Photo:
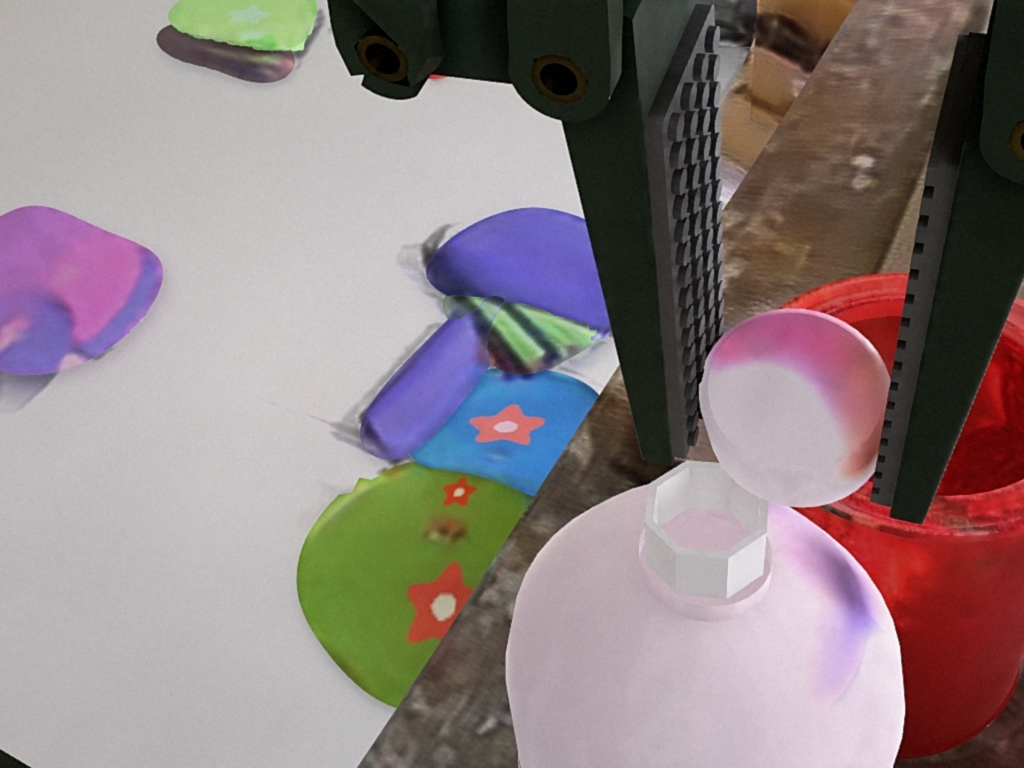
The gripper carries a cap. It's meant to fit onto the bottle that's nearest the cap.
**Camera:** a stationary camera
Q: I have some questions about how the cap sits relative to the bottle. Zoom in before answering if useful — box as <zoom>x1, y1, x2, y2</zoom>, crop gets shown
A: <zoom>540, 270, 980, 710</zoom>
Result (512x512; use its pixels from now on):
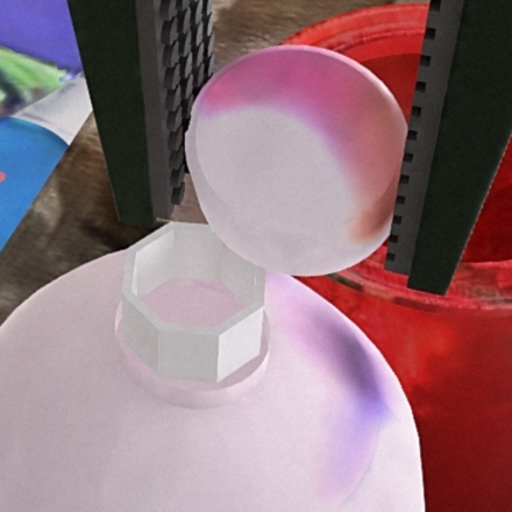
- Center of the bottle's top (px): (193, 276)
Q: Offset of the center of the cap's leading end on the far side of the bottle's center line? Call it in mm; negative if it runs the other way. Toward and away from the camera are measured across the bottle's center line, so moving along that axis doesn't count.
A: -3
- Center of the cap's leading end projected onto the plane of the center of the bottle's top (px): (284, 299)
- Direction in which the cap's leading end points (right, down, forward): [0.25, 0.32, 0.91]
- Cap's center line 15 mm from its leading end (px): (293, 142)
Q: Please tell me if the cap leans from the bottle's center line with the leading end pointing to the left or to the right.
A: Right
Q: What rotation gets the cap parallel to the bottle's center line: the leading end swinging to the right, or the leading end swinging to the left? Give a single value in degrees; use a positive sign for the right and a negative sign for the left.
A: -5
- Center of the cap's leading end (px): (297, 177)
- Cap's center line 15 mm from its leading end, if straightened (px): (306, 97)
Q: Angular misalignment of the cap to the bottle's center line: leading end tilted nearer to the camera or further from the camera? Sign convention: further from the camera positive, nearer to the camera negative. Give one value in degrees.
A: 26
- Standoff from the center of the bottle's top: 27 mm
